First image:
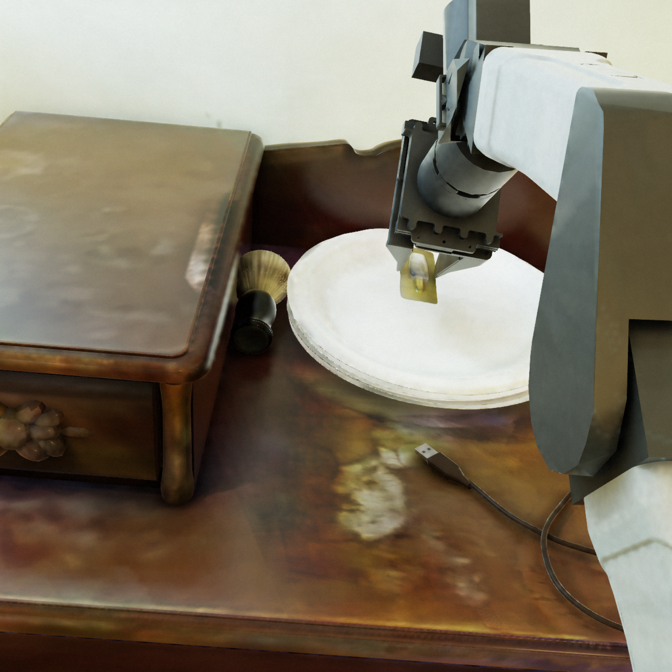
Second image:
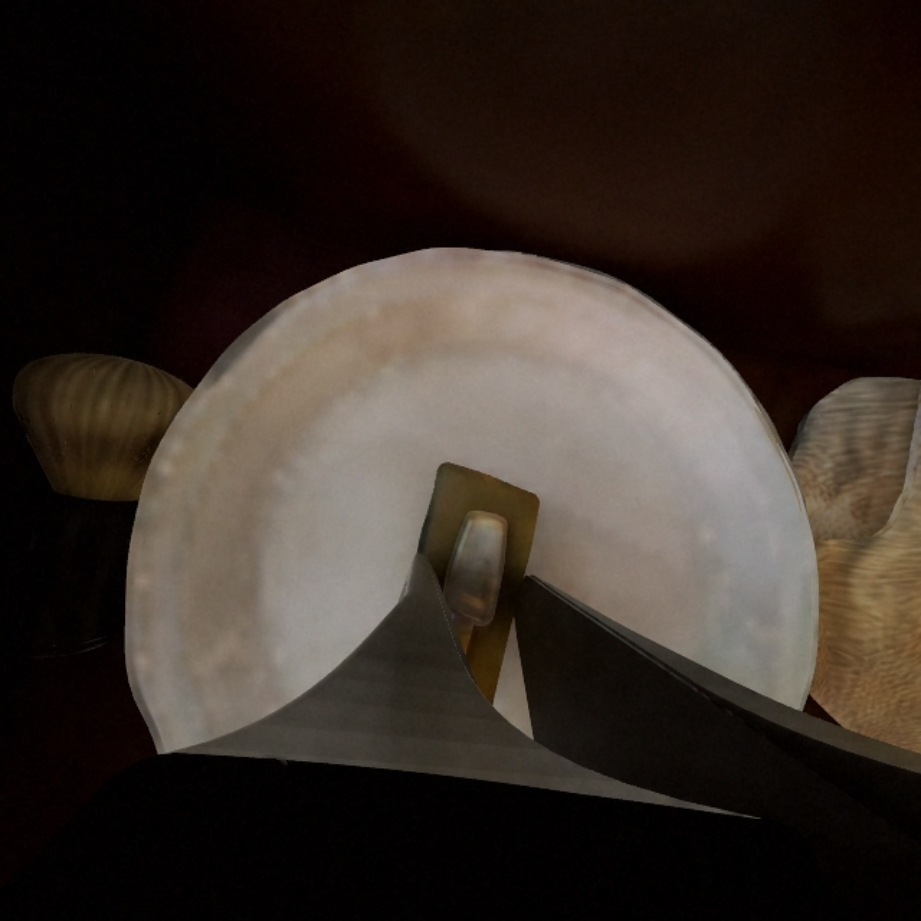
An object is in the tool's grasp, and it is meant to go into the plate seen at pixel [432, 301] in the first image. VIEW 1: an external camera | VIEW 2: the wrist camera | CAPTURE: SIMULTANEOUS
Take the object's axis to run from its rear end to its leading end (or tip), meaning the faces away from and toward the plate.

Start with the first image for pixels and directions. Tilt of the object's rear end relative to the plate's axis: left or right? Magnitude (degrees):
right, 8 degrees
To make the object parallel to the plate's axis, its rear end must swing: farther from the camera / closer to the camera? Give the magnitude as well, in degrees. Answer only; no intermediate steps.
farther, 7 degrees
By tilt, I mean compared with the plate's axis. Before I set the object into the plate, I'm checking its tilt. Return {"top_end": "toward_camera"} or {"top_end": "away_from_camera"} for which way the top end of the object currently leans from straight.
{"top_end": "toward_camera"}
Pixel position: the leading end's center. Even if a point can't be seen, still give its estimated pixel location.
(416,273)
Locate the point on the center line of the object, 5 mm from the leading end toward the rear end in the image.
(418,269)
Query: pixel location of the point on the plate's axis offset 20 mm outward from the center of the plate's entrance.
(435,282)
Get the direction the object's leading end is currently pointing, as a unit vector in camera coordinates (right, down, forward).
[-0.19, 0.71, 0.68]
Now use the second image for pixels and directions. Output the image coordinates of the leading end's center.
(464,592)
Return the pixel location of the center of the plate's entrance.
(502,589)
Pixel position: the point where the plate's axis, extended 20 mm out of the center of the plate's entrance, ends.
(515,602)
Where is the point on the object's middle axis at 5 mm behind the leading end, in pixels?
(467,598)
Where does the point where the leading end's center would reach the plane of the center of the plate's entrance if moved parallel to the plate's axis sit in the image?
(456,576)
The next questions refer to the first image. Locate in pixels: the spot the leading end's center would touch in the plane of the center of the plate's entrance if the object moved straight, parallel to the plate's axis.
(412,299)
